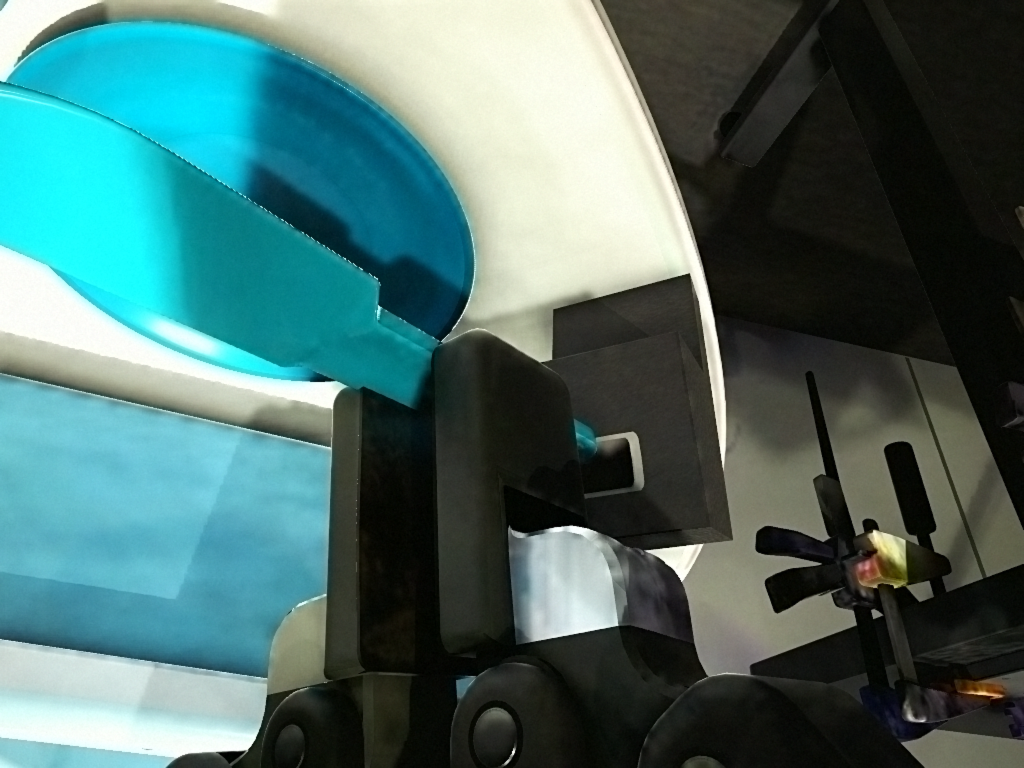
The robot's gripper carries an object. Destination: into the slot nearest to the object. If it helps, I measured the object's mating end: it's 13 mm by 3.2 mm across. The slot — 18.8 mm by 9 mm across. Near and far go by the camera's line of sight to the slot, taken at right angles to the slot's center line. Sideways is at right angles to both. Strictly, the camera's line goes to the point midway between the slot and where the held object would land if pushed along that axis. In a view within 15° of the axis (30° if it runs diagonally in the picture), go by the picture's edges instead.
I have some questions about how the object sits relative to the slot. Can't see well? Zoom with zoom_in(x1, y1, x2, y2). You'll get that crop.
zoom_in(350, 300, 680, 630)
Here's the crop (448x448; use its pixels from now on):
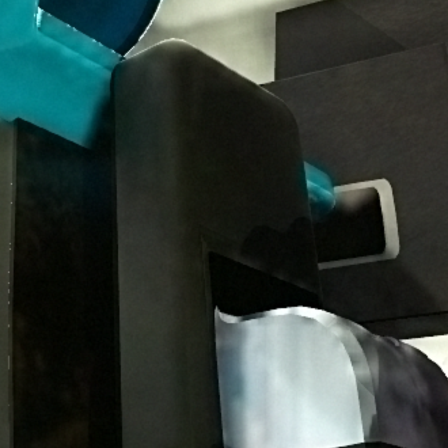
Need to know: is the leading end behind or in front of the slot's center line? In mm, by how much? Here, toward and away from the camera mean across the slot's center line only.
0 mm
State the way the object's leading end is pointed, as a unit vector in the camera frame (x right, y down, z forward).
[0.59, 0.34, 0.73]
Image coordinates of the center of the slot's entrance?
[314, 230]
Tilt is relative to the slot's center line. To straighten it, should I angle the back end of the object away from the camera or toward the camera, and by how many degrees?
Toward the camera, 13 degrees
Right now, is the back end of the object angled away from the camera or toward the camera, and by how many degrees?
Away from the camera, 13 degrees
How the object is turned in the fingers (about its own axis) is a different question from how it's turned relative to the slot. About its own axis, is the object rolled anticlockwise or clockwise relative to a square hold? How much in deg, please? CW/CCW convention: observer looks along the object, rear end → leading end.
Anticlockwise, 2 degrees
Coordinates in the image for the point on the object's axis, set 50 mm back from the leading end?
[18, 66]
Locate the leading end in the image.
[309, 213]
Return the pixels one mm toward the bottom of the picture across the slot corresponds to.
7.5
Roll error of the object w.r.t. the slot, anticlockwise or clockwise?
Anticlockwise
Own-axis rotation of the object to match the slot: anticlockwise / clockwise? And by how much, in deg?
Clockwise, 7 degrees
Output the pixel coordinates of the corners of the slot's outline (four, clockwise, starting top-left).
[246, 208], [378, 185], [387, 252], [252, 273]
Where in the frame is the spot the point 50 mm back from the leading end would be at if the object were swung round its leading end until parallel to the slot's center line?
[108, 101]
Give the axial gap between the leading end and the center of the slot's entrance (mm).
5 mm
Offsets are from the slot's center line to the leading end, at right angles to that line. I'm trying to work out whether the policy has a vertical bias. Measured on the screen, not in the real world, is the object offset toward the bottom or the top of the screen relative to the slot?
Top
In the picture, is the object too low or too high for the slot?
It's too high in the picture.
